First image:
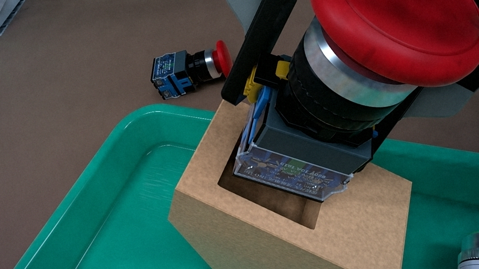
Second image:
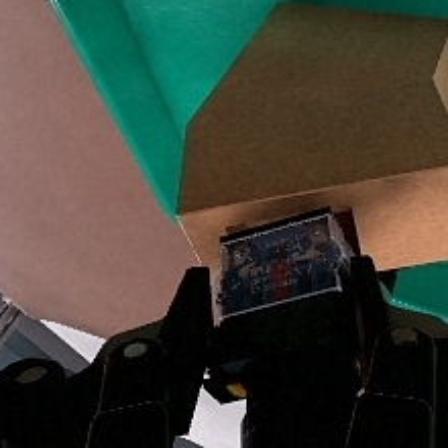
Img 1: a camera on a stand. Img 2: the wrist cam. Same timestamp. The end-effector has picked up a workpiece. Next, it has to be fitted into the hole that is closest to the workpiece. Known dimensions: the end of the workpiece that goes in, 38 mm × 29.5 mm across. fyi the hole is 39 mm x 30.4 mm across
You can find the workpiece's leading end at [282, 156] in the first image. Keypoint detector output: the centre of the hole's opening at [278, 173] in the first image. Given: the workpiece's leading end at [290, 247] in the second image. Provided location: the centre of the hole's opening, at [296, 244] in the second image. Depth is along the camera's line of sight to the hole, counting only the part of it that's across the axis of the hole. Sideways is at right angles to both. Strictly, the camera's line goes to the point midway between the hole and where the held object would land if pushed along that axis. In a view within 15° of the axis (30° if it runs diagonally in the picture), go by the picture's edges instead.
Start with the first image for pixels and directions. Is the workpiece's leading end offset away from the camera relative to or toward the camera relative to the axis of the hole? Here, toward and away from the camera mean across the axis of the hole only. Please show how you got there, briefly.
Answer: The first image: leading end at [282, 156], hole at [278, 173]
The second image: leading end at [290, 247], hole at [296, 244]
Let g be the gap along the axis, d the offset away from the first image's camera, and s the offset to the right in the first image
s ≈ -2.7 mm
In the first image it looks 6.2 mm out along the axis: 0.51 g + 0.86 d + 0.02 s = 6.2
In the second image it looks 0.6 mm out along the axis: 0.83 g - 0.55 d + 0.08 s = 0.6
Solving: g = 4.2 mm, d = 4.8 mm
Final answer: Away
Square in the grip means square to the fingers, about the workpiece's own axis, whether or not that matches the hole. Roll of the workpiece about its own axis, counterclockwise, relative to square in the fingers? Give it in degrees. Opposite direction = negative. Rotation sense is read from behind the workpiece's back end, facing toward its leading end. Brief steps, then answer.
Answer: Across its leading end, its midline runs from [239, 142] to [324, 169]
Square in the fingers, that would run from [244, 132] to [321, 180]
So it's rolled about 16° counterclockwise
Final answer: 16
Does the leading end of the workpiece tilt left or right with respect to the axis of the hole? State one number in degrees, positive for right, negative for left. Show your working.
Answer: Leading end at [282, 156]
50 mm back along its center line: [345, 75]
If it were straight, that would be at [345, 75]
The difference has a component of 0.0 px left
At about 3.8 px/mm, that's 0.0 / 3.8 = 0.0 mm
Its back end leans asin(0.0 / 50) = 0° that way
Final answer: 0
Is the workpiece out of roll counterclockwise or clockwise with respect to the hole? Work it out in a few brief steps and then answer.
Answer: Across its leading end, its midline runs from [239, 142] to [324, 169]
Matched to the hole, that would run from [242, 137] to [323, 175]
So it's rolled about 9° counterclockwise
Final answer: Counterclockwise
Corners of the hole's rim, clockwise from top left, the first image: [245, 122], [332, 163], [314, 231], [216, 185]
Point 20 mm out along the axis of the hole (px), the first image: [297, 150]
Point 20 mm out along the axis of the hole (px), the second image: [301, 306]
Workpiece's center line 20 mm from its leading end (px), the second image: [295, 311]
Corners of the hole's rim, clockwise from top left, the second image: [224, 226], [351, 204], [362, 261], [248, 280]
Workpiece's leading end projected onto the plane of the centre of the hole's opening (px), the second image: [289, 235]
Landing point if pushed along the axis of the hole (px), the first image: [279, 160]
